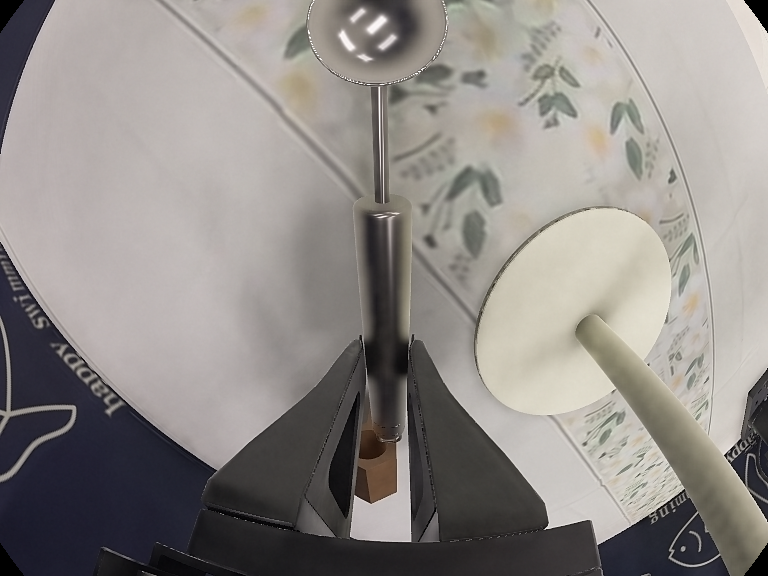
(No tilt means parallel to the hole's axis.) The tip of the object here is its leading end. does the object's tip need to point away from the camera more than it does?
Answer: no
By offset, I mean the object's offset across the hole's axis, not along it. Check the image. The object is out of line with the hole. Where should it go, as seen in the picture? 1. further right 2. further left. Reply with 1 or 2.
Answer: 2
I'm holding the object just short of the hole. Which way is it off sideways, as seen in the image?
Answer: Right.
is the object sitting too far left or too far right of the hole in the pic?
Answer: too far right
